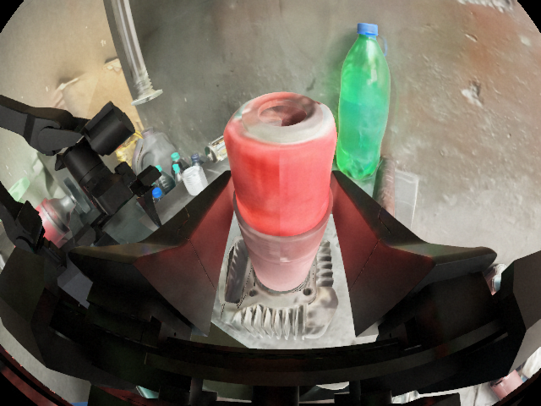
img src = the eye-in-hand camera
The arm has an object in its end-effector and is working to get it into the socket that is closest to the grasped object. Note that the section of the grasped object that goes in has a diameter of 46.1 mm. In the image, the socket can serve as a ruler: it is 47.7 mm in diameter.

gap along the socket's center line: 28.0 mm
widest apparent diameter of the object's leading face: 55 px
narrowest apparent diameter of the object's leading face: 51 px
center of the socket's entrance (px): (280, 271)
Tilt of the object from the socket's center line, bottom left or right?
left
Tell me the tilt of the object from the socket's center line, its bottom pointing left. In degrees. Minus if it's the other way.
3
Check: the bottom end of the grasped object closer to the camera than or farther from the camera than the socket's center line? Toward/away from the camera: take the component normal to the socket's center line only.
closer
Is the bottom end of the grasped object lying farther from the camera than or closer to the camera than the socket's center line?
closer
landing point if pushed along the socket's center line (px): (284, 278)
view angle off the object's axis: 19°
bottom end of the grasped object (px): (281, 264)
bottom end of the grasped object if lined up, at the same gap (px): (278, 256)
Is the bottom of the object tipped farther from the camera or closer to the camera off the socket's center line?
farther
